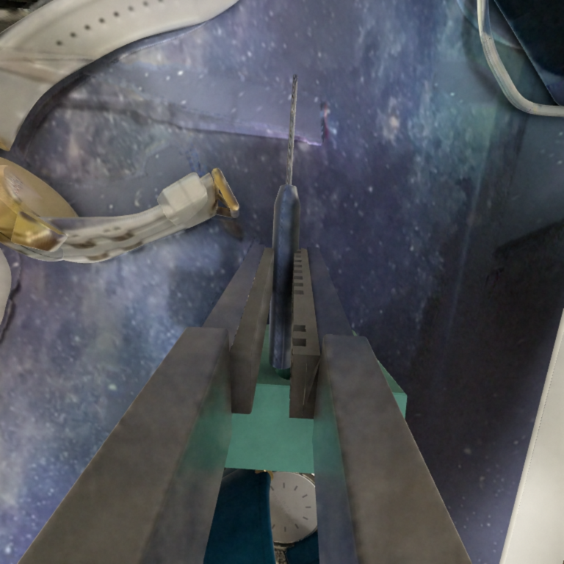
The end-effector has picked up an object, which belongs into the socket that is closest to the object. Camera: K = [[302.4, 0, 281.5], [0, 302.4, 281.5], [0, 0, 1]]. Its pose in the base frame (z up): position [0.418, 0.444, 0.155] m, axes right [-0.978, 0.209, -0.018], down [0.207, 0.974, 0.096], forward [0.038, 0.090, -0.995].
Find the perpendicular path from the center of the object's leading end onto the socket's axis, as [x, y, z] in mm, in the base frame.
[-2.7, 0.8, 0.1]

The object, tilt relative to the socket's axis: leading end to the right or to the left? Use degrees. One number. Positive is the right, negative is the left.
1

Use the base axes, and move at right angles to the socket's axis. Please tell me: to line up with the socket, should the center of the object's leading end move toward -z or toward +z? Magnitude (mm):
+z, 0.1 mm

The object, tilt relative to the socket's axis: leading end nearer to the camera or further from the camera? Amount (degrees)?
Further, 1°

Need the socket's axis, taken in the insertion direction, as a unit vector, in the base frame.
[0.26, 0.96, 0.00]
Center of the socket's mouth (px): [289, 371]
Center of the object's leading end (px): [281, 363]
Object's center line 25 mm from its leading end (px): [284, 284]
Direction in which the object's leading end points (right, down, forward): [-0.04, 0.99, 0.11]
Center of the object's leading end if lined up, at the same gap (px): [290, 364]
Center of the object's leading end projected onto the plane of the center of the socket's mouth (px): [280, 370]
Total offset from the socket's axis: 2.8 mm
